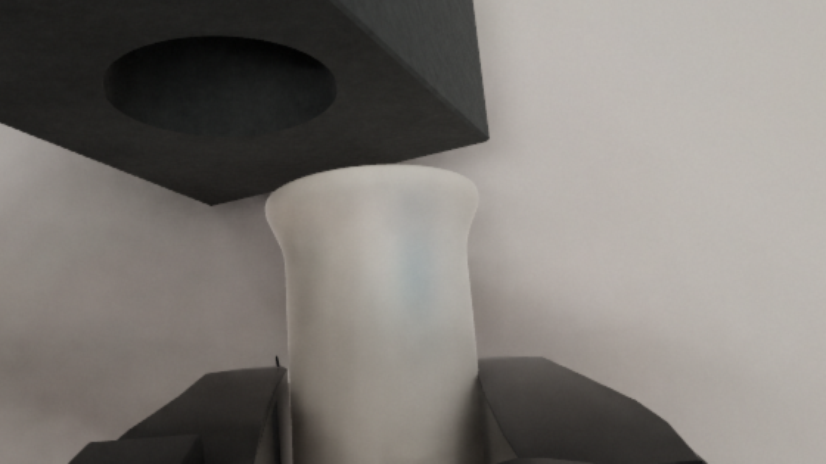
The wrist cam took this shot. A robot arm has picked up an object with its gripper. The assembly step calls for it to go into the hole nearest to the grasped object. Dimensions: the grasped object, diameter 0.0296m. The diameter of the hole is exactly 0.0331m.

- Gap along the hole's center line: 16.8 mm
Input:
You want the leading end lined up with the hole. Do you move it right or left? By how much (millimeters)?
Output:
Left, 20.6 mm
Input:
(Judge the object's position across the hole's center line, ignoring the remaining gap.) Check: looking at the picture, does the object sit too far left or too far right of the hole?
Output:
Too far right
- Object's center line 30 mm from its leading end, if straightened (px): [385, 421]
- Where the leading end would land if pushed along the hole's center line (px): [365, 89]
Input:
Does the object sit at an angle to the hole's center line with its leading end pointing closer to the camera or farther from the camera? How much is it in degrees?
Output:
Closer, 1 degree
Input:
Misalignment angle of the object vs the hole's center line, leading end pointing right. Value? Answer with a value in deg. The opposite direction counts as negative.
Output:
-1
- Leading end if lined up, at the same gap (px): [222, 203]
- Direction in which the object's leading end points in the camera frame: [-0.08, -0.93, 0.35]
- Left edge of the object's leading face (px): [265, 202]
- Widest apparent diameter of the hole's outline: 236 px
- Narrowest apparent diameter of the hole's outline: 100 px
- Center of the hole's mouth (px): [222, 92]
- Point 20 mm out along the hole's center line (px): [222, 225]
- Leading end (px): [371, 197]
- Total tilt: 1 degree
